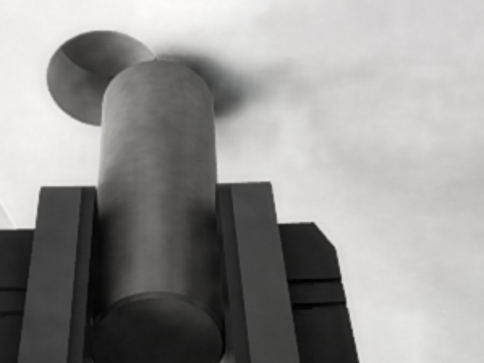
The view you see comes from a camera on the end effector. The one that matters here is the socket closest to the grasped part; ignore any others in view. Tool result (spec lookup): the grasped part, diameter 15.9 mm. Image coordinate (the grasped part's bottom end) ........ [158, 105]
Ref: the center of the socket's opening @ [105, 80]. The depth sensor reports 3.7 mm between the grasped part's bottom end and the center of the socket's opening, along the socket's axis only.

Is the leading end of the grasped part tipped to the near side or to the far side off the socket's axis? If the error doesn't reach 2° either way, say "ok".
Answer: ok

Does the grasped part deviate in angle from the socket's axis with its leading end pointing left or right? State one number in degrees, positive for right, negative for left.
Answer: -1

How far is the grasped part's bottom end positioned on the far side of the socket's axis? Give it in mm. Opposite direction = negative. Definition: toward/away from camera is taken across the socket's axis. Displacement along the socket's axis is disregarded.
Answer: 1.1

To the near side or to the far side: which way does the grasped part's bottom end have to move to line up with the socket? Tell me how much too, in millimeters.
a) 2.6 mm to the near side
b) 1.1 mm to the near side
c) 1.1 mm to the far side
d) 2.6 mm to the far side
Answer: b

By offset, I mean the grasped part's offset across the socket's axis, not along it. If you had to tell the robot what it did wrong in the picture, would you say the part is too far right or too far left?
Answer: I'd say it's too far right.

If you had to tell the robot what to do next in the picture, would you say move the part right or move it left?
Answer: I'd say move it left.

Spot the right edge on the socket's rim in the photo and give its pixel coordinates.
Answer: [163, 84]

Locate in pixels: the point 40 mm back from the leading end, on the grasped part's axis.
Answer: [157, 292]

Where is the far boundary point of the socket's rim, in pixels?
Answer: [102, 127]

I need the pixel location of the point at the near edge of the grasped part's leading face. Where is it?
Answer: [162, 58]

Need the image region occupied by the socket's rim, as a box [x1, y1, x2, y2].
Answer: [47, 31, 163, 127]

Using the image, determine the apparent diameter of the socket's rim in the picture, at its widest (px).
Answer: 116 px

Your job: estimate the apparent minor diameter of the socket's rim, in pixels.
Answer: 95 px

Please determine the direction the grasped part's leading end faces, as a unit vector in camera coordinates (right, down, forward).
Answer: [-0.04, -0.56, 0.83]

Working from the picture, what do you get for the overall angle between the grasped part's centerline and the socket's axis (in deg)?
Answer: 2°
